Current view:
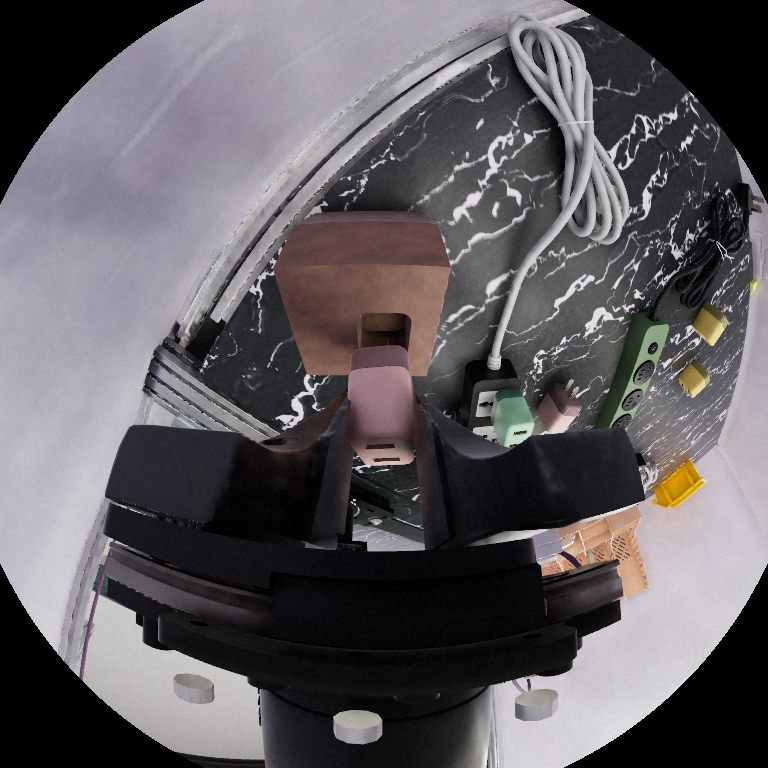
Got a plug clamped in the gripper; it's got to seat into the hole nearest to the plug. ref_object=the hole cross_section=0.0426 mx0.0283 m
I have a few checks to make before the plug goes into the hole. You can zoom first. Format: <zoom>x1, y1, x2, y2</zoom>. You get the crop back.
<zoom>270, 270, 500, 500</zoom>
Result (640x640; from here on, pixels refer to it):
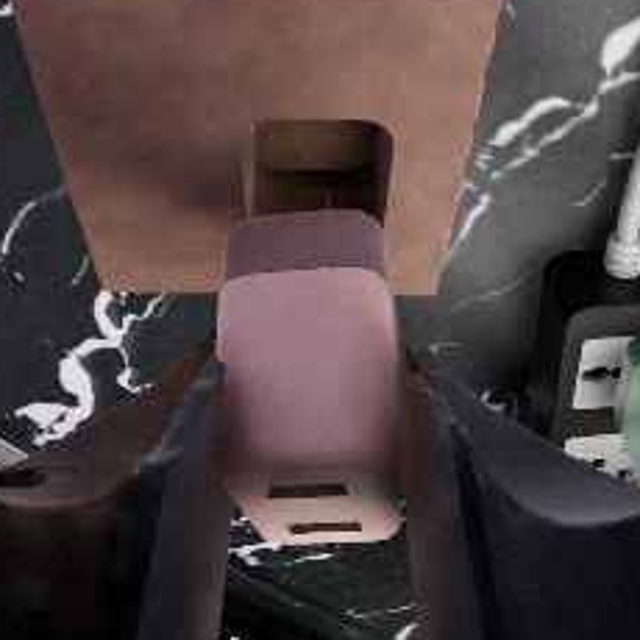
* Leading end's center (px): (318, 210)
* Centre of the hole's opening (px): (316, 196)
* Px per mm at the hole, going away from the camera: 3.3
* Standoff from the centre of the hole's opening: 3.2 mm
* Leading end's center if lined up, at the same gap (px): (316, 209)
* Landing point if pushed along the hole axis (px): (318, 197)
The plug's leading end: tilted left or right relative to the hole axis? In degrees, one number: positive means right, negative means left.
0
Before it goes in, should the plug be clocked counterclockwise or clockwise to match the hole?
clockwise
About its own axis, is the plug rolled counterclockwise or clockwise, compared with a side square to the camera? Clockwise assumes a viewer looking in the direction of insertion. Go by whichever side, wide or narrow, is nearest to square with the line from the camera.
Counterclockwise
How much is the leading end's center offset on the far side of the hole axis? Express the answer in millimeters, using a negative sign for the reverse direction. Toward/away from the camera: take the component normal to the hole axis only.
+0.3
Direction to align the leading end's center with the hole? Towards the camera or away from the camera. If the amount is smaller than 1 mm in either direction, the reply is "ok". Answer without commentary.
ok
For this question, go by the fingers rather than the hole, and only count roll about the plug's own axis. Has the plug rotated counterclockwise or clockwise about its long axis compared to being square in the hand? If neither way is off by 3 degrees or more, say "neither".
Counterclockwise
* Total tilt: 1 degree
